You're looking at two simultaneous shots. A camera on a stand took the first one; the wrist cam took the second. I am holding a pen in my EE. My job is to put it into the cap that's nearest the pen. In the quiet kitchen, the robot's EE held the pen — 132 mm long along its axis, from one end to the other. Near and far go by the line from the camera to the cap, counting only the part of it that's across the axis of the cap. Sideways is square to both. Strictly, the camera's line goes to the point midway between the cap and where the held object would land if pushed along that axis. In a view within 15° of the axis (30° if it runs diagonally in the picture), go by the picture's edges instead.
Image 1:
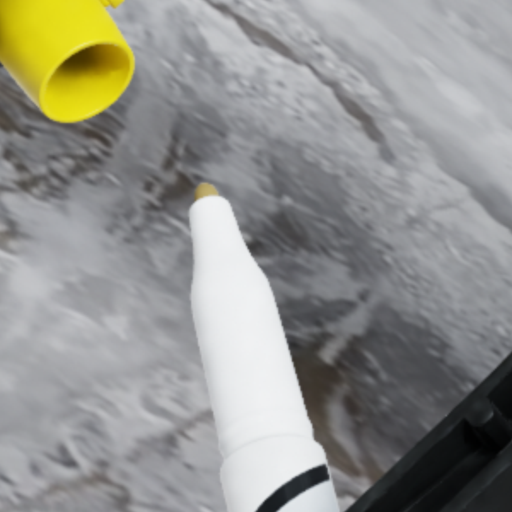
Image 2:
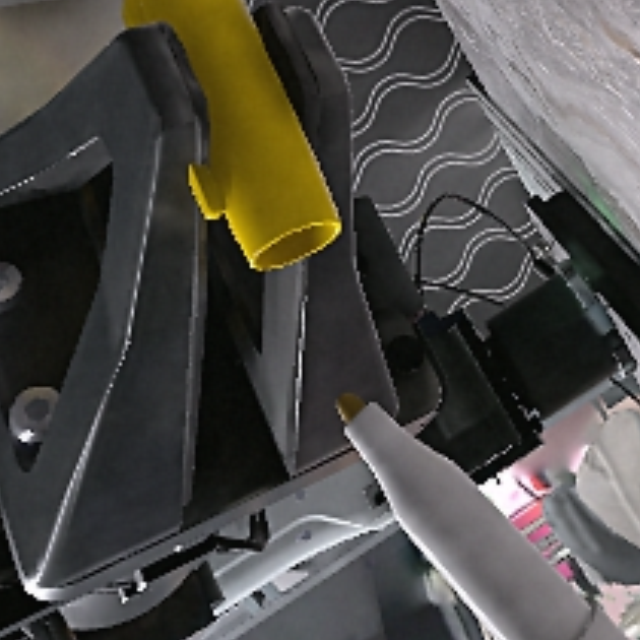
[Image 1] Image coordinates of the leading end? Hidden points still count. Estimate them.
(203,184)

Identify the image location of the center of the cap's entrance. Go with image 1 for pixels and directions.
(87,81)

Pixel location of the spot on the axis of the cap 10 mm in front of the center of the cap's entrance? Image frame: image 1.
(134,145)

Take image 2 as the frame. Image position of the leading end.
(340,395)

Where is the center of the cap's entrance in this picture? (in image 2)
(297,245)

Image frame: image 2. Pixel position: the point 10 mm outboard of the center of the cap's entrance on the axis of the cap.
(332,325)

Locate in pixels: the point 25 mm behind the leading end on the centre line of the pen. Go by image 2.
(508,583)

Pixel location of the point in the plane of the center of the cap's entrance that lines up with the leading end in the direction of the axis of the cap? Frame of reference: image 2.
(275,247)

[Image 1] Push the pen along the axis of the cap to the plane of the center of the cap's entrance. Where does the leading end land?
(119,71)

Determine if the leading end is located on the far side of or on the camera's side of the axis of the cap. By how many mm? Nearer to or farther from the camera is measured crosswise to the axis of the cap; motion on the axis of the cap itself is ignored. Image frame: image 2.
camera's side, 2.8 mm

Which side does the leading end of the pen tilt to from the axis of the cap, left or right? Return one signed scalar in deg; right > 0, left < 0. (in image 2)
-17

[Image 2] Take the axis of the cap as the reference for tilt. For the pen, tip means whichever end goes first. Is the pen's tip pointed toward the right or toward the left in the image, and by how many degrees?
Toward the left, 17°

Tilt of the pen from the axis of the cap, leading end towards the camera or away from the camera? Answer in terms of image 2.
towards

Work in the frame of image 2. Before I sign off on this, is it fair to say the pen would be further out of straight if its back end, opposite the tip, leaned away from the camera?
Yes
